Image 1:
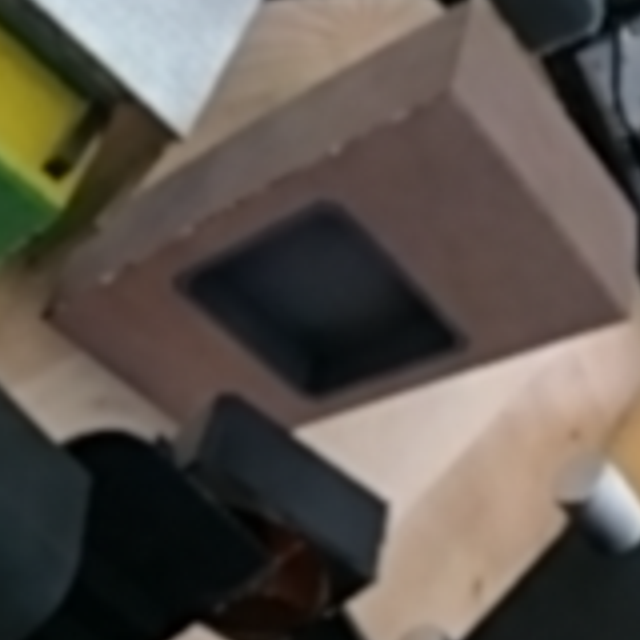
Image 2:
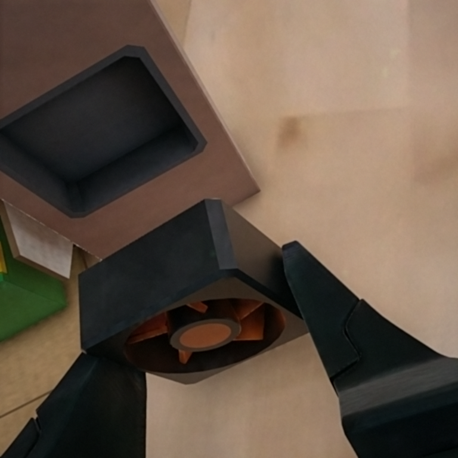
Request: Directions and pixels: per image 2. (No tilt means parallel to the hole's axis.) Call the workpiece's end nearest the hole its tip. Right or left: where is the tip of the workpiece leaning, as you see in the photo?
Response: right
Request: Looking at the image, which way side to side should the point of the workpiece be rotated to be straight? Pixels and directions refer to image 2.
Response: Left
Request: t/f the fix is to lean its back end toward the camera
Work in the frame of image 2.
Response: false
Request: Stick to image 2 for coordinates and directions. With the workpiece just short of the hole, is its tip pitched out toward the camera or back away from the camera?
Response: Back away from the camera
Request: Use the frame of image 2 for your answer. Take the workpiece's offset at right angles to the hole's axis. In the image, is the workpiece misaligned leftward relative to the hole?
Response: No
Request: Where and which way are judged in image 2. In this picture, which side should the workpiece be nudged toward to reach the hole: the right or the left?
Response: It should be nudged toward the left.
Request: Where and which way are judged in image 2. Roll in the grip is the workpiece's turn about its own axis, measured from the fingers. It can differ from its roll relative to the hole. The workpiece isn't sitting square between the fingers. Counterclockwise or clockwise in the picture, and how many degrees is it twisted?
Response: Counterclockwise, 10°
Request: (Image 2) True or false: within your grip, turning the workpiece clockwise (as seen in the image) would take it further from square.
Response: False
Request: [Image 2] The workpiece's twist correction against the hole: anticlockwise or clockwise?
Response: The twist correction is clockwise.
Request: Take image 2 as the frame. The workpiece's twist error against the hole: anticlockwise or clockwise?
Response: The twist error is anticlockwise.
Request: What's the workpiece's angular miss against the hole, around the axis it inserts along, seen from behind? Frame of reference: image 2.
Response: 13 degrees counterclockwise
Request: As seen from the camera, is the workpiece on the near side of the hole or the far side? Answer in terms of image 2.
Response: far
